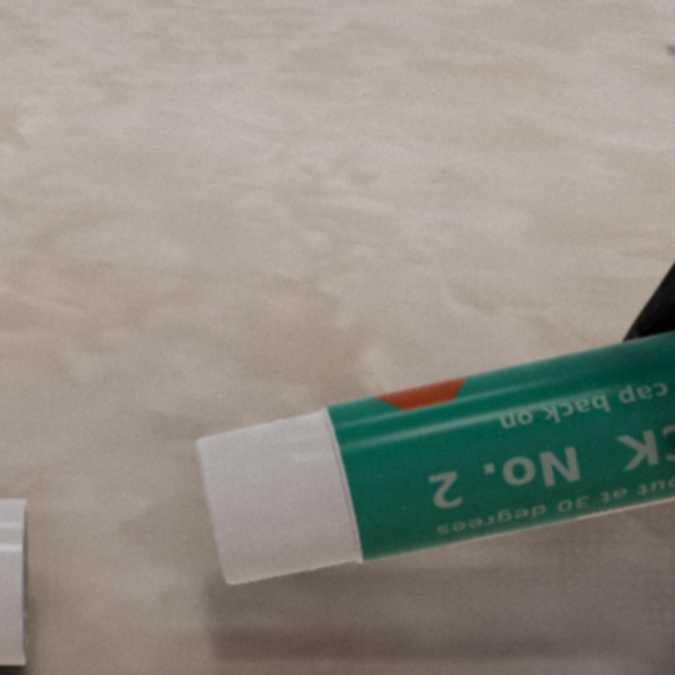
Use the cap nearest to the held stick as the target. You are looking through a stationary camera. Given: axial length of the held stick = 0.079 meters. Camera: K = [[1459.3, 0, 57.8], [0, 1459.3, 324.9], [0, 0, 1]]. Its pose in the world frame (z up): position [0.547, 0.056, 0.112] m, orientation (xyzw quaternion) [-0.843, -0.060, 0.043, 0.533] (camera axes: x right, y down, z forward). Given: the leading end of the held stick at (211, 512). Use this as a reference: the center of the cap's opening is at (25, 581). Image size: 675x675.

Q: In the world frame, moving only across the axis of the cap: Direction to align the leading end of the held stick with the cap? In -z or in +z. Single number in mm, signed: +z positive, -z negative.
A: -6.3

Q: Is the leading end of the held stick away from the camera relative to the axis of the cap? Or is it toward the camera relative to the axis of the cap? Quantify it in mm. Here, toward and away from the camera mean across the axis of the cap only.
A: Can't tell exactly from this view: somewhere between 12.0 mm toward and 7.0 mm away. I'd look again from closer, or from another side.

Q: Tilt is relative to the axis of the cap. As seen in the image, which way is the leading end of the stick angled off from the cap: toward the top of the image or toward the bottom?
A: bottom

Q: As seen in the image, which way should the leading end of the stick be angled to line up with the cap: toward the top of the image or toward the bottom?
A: top

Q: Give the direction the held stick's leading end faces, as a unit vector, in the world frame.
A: [-0.96, -0.14, -0.24]

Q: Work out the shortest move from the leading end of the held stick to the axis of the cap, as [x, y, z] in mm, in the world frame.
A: [0.7, -5.4, -6.3]

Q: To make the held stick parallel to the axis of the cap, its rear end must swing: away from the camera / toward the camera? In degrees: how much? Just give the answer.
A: 7° away
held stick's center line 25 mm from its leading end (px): (418, 468)
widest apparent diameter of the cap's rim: 157 px
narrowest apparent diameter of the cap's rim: 6 px
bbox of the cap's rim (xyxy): [22, 503, 27, 660]
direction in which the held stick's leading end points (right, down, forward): [-0.97, 0.22, 0.11]
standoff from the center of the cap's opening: 22.3 mm
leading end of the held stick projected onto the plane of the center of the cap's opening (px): (25, 511)
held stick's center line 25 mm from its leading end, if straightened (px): (420, 512)
